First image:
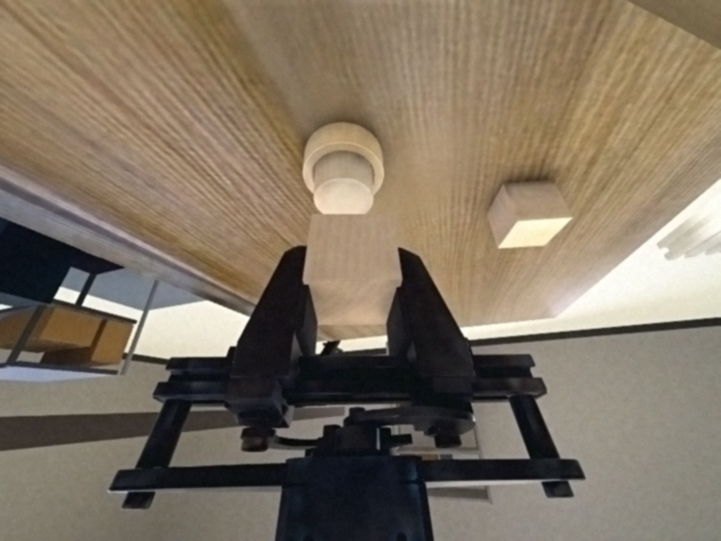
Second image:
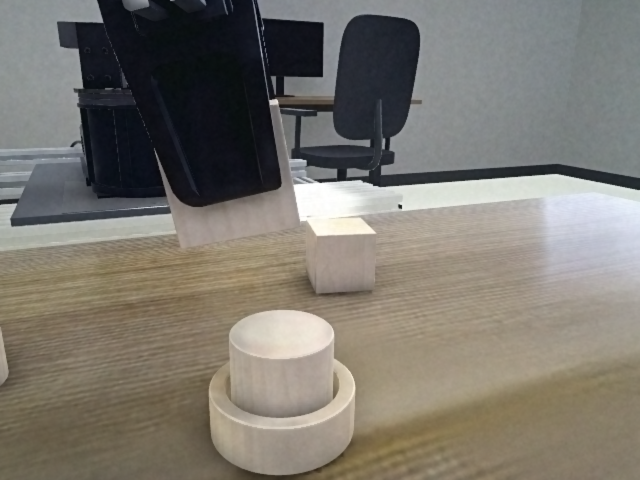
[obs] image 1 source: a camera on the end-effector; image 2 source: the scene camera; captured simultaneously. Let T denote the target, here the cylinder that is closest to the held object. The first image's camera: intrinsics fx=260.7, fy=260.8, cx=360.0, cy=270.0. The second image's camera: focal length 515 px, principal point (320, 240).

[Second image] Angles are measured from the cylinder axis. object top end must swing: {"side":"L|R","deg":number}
{"side":"R","deg":10}

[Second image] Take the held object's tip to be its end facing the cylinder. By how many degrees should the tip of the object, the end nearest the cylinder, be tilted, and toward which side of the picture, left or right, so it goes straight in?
10° to the left

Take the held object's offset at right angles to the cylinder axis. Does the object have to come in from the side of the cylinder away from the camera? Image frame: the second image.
Yes

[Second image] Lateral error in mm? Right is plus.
-10 mm
